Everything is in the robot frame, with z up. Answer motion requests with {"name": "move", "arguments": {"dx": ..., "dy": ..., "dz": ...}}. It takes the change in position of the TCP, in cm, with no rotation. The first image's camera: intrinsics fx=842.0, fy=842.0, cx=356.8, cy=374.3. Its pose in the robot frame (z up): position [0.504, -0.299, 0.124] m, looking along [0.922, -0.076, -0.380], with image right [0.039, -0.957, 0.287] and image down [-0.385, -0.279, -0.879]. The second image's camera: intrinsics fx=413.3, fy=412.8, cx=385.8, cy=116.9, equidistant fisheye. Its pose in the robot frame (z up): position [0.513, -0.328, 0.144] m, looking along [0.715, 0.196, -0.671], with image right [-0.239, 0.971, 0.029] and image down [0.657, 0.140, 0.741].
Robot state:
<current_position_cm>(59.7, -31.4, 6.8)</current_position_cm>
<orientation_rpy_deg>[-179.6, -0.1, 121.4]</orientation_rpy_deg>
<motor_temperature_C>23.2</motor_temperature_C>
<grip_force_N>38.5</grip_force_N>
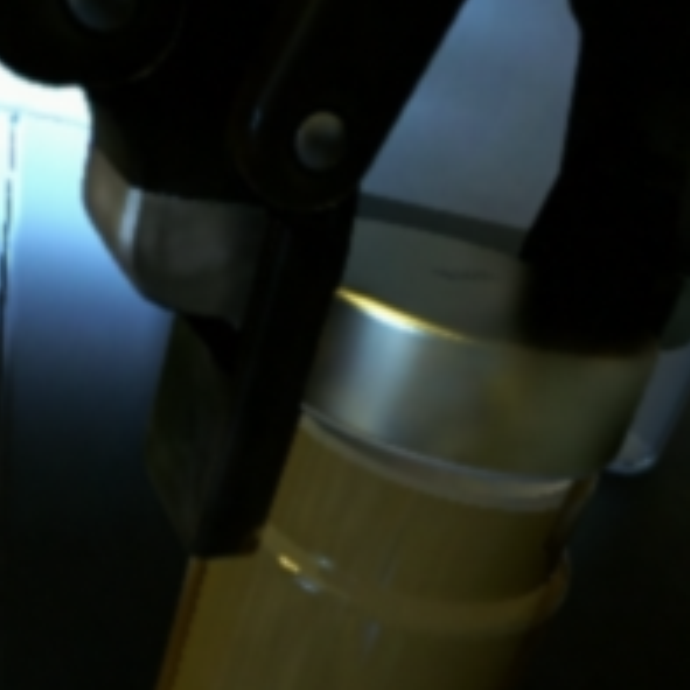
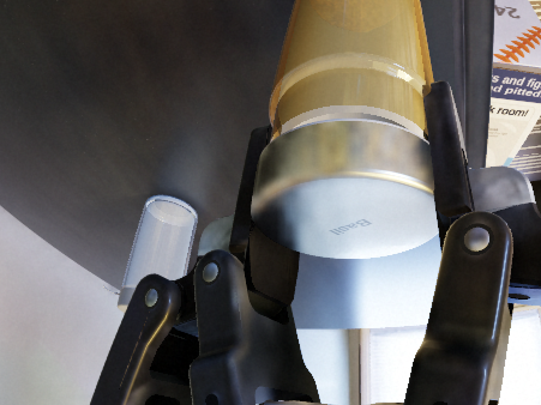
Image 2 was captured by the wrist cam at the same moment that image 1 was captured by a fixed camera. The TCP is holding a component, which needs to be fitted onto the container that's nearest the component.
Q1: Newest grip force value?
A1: 38.5 N
